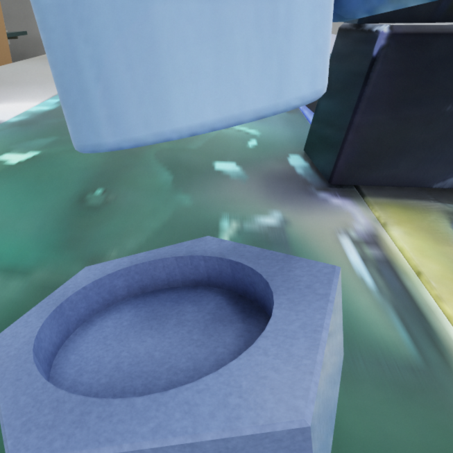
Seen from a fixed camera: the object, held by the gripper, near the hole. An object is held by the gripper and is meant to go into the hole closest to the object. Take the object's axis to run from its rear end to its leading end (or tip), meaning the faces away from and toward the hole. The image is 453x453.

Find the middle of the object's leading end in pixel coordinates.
(188, 123)
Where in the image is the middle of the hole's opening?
(144, 307)
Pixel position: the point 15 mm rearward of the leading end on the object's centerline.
(179, 43)
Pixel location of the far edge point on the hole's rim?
(143, 262)
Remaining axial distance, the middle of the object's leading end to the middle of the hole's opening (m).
0.0362 m
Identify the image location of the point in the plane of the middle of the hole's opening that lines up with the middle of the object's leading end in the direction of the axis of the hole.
(217, 268)
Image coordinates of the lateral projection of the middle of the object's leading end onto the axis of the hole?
(98, 156)
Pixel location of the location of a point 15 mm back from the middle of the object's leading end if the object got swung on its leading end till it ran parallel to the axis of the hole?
(173, 45)
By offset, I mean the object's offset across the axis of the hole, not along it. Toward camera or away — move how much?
12.0 mm toward the camera.
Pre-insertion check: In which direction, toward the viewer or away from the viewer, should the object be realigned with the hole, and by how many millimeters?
Toward the viewer, 12.0 mm
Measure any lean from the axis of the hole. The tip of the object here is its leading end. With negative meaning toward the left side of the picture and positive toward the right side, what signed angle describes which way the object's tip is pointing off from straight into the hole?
-4.1°
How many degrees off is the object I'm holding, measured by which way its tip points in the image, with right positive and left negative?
-4.1°
